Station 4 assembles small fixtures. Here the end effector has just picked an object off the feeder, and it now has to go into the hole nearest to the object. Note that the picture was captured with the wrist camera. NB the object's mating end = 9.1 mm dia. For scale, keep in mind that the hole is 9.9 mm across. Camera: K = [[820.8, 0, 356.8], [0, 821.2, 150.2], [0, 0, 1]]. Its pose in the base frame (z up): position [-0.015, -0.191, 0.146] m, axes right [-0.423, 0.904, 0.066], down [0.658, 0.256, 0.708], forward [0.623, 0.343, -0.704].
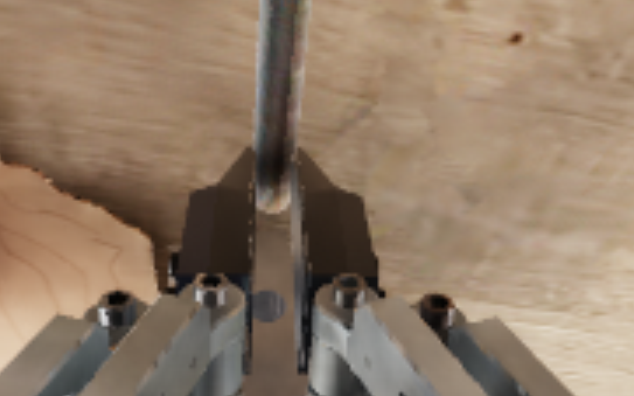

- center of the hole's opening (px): (266, 305)
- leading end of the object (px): (271, 199)
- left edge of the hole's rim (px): (246, 304)
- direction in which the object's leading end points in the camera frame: [-0.12, 0.61, 0.79]
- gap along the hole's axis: 30.7 mm
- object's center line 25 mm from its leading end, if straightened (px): (277, 122)
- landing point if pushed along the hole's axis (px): (265, 277)
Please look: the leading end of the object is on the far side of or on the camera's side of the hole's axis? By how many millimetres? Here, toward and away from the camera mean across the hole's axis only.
8.8 mm to the far side
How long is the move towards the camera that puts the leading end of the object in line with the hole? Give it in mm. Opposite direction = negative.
8.8
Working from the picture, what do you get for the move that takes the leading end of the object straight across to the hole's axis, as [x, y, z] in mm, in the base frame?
[-0.2, 0.5, 8.8]
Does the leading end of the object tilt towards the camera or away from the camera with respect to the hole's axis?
away
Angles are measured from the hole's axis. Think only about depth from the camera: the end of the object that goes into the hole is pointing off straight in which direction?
Away from the camera
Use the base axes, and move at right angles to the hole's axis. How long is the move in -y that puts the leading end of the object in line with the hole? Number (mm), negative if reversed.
-0.5
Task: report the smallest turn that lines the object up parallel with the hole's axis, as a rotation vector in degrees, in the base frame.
[2, -7, -1]
